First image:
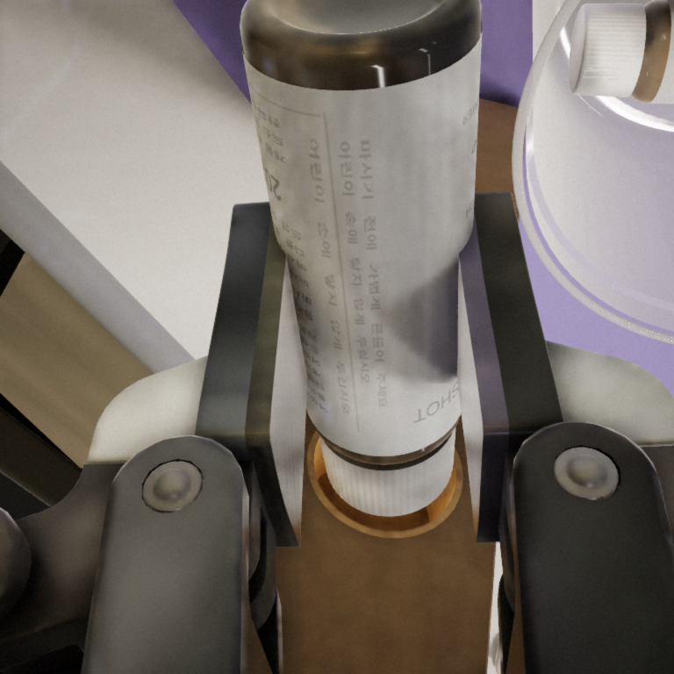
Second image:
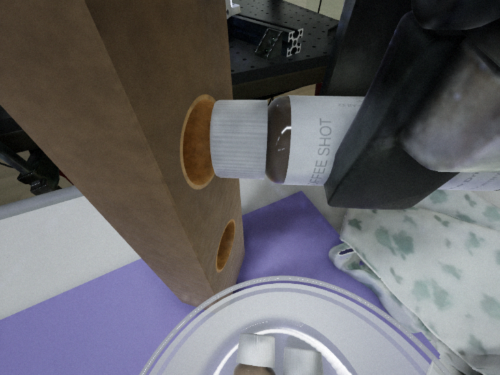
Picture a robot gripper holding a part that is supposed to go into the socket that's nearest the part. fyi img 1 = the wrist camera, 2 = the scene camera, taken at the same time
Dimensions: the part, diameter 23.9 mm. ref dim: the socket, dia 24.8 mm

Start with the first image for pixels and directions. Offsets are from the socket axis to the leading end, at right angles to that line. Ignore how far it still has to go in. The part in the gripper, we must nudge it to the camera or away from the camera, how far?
Away from the camera, 2.2 mm.
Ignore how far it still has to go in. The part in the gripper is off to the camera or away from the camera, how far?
To the camera, 2.2 mm.
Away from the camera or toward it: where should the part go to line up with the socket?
Away from it
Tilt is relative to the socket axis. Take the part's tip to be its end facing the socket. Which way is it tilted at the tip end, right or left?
right
